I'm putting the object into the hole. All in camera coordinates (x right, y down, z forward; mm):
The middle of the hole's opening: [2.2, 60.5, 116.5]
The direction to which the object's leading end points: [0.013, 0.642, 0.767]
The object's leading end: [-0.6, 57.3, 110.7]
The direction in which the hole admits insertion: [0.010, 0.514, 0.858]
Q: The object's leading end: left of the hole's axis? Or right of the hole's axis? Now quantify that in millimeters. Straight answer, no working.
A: Left, 2.8 mm
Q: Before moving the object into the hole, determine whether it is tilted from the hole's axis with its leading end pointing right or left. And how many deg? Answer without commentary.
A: 0°
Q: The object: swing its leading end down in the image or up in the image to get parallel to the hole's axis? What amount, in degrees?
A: Up, 9°
